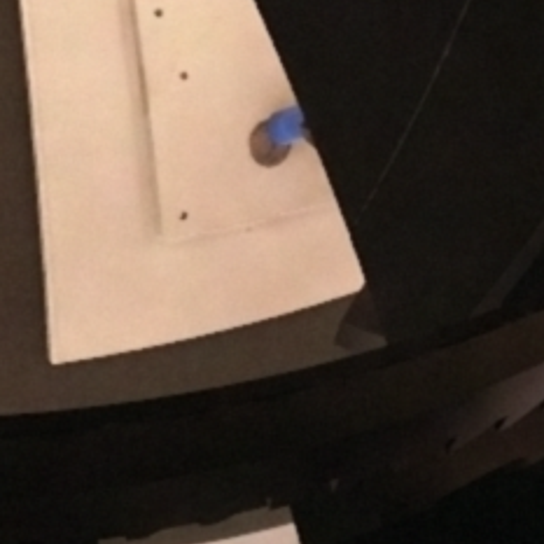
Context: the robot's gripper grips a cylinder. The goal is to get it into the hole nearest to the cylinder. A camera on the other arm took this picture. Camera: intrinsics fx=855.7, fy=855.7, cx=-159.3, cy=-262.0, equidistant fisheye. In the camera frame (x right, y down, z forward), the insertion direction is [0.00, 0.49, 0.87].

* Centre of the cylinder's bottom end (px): [281, 127]
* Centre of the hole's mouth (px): [270, 143]
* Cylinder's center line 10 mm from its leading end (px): [293, 123]
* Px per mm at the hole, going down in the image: 2.2
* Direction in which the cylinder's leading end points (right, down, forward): [-0.07, 0.54, 0.84]
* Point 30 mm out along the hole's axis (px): [302, 138]
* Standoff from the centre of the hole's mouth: 5.4 mm
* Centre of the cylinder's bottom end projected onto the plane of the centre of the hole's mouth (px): [275, 128]
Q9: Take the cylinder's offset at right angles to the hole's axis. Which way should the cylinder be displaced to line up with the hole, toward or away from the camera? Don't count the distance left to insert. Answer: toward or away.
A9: toward
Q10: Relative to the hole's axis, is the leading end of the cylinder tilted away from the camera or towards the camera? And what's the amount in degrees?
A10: 4° towards
